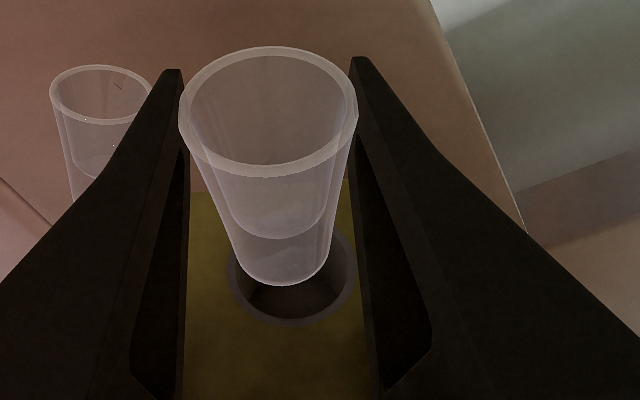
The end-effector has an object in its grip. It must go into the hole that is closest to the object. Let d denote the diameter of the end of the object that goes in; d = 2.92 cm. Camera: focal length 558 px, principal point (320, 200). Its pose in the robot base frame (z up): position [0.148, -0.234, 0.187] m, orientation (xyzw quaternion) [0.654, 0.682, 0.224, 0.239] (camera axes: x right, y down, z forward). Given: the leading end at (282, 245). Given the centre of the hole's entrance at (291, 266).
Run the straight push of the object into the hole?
No. Move the object 2.0 mm right and 2.5 mm closer to the camera. Then slide it straight in.
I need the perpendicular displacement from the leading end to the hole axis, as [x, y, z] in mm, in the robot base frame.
[0.6, 2.3, 2.1]
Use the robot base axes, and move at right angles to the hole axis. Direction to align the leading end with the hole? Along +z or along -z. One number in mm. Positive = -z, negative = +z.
-2.1
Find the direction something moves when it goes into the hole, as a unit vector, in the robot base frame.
[0.96, 0.00, -0.28]
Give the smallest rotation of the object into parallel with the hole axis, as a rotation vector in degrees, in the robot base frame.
[0, 0, -1]
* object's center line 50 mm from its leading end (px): (268, 105)
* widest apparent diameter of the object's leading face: 95 px
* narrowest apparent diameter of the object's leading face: 80 px
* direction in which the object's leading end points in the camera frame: [0.00, 0.59, 0.81]
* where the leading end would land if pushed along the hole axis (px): (283, 258)
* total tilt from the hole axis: 1.2 deg
